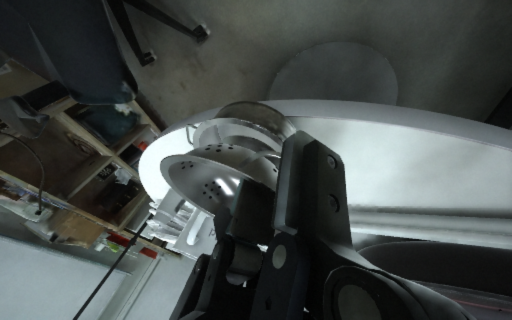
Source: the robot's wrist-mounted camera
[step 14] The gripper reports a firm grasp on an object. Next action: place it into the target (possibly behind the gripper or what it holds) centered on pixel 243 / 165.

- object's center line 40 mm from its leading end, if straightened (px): (230, 205)
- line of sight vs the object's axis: 57 deg
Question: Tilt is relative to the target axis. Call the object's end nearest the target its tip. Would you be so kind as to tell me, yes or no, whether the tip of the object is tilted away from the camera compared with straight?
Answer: No
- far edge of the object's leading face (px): (243, 176)
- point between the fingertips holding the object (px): (282, 159)
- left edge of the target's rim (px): (197, 143)
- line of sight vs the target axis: 56 deg
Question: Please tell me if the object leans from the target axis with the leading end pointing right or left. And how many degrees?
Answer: right, 1 deg
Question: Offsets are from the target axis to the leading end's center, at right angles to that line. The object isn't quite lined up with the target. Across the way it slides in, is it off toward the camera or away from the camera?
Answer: toward
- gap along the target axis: 4.8 mm
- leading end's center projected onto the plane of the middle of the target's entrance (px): (253, 157)
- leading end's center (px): (251, 161)
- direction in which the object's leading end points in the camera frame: [0.35, -0.75, 0.56]
